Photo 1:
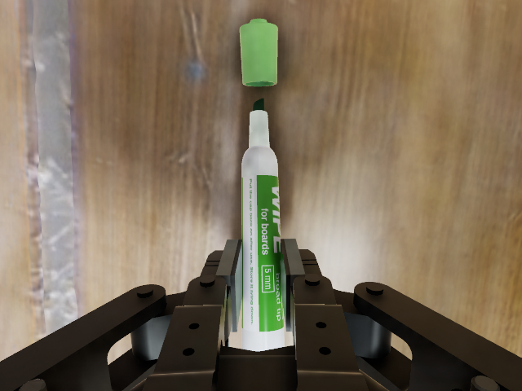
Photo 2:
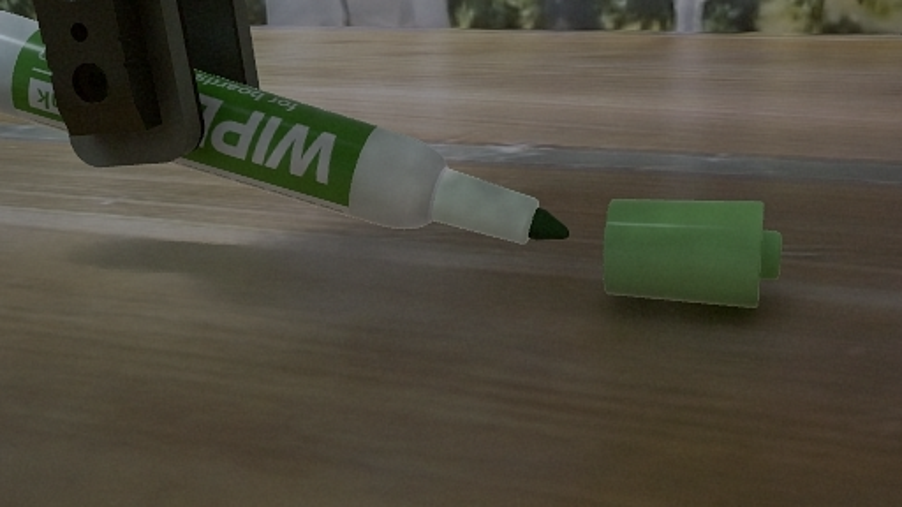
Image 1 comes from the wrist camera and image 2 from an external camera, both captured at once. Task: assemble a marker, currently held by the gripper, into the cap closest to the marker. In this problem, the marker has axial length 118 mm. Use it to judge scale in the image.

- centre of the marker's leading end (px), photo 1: (260, 98)
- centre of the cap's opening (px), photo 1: (259, 83)
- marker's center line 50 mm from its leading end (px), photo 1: (262, 208)
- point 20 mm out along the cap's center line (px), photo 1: (261, 128)
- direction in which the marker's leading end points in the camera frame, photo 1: [-0.02, -0.99, 0.10]
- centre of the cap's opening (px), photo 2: (609, 246)
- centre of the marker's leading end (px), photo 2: (569, 234)
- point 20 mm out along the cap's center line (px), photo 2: (490, 240)
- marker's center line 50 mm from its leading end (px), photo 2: (292, 151)
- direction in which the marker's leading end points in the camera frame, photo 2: [0.94, 0.29, -0.17]
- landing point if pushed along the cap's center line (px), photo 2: (609, 236)
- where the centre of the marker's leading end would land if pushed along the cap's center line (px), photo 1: (259, 83)
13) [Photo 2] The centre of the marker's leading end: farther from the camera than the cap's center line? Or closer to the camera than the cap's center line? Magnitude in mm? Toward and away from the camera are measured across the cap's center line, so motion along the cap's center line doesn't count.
closer, 0.6 mm
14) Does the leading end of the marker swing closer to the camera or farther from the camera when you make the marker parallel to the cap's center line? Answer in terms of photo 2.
closer
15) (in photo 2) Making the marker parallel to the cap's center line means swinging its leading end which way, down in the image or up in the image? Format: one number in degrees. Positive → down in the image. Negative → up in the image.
-14
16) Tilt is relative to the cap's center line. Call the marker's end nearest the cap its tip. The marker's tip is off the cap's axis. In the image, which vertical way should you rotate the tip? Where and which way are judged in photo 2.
Up
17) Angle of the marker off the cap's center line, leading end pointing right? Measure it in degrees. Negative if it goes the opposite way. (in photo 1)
0
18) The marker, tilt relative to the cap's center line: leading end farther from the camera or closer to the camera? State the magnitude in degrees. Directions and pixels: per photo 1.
farther, 14°
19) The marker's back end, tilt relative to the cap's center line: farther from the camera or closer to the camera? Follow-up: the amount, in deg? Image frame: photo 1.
closer, 14°
